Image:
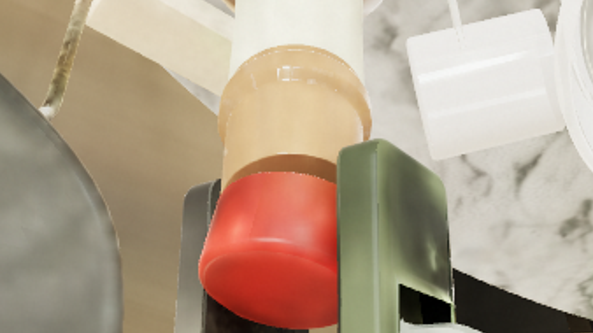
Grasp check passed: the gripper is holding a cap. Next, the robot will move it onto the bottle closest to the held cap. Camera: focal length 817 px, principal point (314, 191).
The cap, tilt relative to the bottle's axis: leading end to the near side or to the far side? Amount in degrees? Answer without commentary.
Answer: near side, 10.2°

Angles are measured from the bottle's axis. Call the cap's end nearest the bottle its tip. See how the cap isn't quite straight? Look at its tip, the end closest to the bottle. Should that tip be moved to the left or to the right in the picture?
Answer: Left

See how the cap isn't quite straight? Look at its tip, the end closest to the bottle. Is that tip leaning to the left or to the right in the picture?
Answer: Right

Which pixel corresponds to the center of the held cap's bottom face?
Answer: (296, 221)

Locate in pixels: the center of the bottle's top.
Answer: (292, 207)

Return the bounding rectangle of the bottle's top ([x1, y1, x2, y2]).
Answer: [220, 154, 365, 254]

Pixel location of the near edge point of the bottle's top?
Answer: (293, 153)

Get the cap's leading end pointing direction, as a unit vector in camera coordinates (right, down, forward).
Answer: [0.13, -0.81, 0.57]

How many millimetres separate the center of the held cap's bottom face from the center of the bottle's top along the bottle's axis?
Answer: 2.9 mm

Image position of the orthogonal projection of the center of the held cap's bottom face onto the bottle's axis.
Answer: (292, 221)

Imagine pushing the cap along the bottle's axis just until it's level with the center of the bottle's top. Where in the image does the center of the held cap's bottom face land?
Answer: (296, 207)

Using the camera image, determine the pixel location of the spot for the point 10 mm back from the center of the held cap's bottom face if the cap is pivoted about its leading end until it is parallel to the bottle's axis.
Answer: (295, 272)

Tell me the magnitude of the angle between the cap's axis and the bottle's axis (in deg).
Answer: 12.9°
